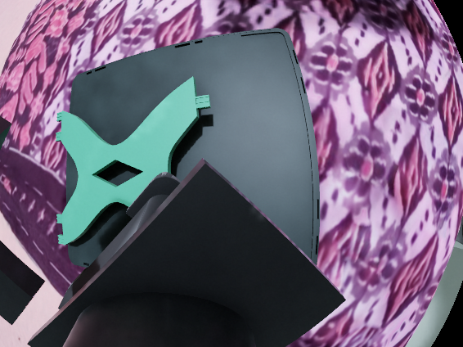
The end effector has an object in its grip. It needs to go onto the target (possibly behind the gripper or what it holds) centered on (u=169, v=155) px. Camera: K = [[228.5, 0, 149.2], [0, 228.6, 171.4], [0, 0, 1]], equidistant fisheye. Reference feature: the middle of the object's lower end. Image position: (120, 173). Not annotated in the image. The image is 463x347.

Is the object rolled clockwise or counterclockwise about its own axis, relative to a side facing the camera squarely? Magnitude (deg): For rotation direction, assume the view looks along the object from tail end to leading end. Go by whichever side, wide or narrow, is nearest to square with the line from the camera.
6.0° counterclockwise

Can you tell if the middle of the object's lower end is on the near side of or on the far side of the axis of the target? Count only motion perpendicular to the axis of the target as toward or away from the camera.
far side

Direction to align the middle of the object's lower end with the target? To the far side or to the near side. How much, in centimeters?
2.85 cm to the near side

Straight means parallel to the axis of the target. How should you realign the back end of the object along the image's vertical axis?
Tilt it up

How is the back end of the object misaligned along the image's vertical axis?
Tilted down

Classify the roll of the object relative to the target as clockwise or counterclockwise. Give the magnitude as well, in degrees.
0.1° clockwise

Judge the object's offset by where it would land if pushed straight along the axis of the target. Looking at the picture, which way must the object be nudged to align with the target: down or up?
Up
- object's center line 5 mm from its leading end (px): (117, 173)
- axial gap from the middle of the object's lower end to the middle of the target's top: 1.66 cm
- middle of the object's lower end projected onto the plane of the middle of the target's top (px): (131, 175)
